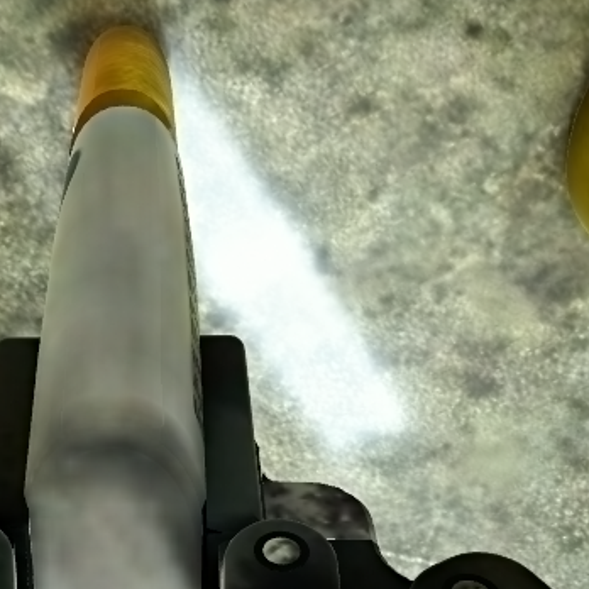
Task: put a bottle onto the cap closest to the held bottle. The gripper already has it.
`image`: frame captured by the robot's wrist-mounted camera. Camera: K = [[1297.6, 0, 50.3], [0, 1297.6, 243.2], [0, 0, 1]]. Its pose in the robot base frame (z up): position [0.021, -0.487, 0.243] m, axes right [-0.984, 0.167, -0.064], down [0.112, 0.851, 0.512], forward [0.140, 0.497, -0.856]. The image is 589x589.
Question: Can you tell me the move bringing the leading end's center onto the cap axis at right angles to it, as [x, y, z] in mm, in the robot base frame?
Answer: [1.1, 4.1, 0.0]
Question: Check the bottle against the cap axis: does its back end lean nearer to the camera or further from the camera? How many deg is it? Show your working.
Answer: Leading end at (126, 209)
50 mm back along its center line: (120, 394)
If it were straight, that would be at (120, 390)
The difference has a component of 4.4 px further from the camera
At about 5.88 px/mm, that's 4.4 / 5.88 = 0.7 mm
Its back end leans asin(0.7 / 50) = 1° that way, so its leading end points nearer to the camera
Final answer: Further, 1 degree
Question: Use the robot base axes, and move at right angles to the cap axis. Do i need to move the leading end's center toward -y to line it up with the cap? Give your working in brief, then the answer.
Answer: Move to the right ≈ -0.4 mm, along [-0.99, 0.16, 0.00]
Move further from the camera ≈ 4.2 mm, along [0.16, 0.99, 0.00]
y: -0.4 × 0.16 + 4.2 × 0.99 = 4.1 mm
Final answer: No
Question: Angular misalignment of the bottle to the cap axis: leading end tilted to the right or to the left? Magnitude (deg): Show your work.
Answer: Leading end at (126, 209)
50 mm back along its center line: (120, 394)
If it were straight, that would be at (120, 390)
The difference has a component of 0.1 px to the right
At about 7.37 px/mm, that's 0.1 / 7.37 = 0.0 mm
Its back end leans asin(0.0 / 50) = 0° that way
Final answer: 0 degrees
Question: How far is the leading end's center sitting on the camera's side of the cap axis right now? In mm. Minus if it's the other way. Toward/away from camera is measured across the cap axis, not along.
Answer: 4.2
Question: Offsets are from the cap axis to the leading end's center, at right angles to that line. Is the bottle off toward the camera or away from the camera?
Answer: toward the camera
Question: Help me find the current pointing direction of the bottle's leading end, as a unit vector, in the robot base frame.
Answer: [0.00, -0.01, -1.00]
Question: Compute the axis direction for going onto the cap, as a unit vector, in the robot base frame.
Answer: [0.00, 0.00, -1.00]
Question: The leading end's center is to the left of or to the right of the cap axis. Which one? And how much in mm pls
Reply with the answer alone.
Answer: Right, 0.4 mm
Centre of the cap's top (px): (124, 186)
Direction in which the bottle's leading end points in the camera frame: [0.06, -0.53, 0.85]
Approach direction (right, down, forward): [0.06, -0.51, 0.86]
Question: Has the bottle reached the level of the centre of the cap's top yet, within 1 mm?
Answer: No
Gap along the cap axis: 15.9 mm
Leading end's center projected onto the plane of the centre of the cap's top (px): (127, 166)
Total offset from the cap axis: 4.3 mm
